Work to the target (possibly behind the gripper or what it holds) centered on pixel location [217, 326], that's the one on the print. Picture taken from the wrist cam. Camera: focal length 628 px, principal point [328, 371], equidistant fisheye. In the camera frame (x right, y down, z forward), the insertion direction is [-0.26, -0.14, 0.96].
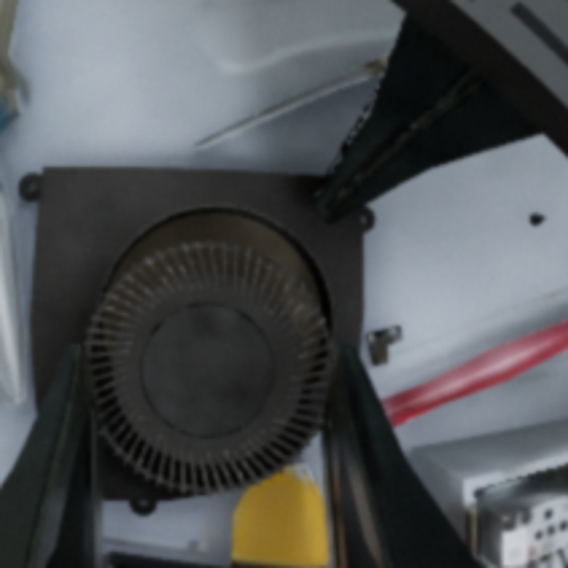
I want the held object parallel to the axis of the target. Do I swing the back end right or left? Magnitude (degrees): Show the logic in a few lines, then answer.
Leading end at [208, 369]
10 mm back along its center line: [206, 373]
If it were straight, that would be at [211, 375]
The difference has a component of 5.1 px left
At about 4.55 px/mm, that's 5.1 / 4.55 = 1.1 mm
Its back end leans asin(1.1 / 10) = 6° that way, so its leading end points right
So: 6° right
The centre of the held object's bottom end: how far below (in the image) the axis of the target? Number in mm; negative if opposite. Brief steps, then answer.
Leading end at [208, 369], target at [217, 326]
Gap along the axis ≈ 12.8 mm
Pushed straight in, it lands at [204, 362]
Its miss has a component of 35.9 px down in the image
Scale that way ≈ 3.93 px/mm
Offset = 35.9 / 3.93 = 9.1 mm
So: +9.1
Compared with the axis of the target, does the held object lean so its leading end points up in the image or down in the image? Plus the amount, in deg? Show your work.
Leading end at [208, 369]
10 mm back along its center line: [206, 373]
If it were straight, that would be at [211, 375]
The difference has a component of 2.3 px up in the image
At about 4.54 px/mm, that's 2.3 / 4.54 = 0.5 mm
Its back end leans asin(0.5 / 10) = 3° that way, so its leading end points down in the image
So: 3° down
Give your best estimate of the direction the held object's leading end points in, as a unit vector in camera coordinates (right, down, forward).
[-0.15, -0.09, 0.98]
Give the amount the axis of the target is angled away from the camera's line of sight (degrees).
6
